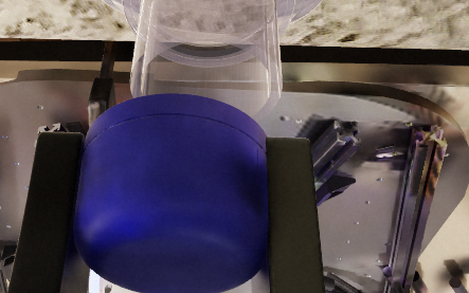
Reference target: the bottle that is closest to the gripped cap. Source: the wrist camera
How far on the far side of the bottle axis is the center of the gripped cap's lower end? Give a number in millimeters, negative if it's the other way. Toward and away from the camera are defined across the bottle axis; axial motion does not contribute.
6.1
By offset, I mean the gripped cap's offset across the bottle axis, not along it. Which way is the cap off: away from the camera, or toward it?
away
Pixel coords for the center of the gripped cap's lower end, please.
(176,153)
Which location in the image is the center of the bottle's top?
(205,89)
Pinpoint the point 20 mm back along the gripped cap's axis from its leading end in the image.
(170,264)
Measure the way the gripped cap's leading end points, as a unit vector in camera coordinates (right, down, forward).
[0.07, -0.80, 0.60]
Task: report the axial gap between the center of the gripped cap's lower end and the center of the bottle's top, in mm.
9.0 mm
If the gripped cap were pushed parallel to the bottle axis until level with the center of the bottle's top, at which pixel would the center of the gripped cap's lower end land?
(179,111)
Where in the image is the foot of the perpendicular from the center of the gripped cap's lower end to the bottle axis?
(203,131)
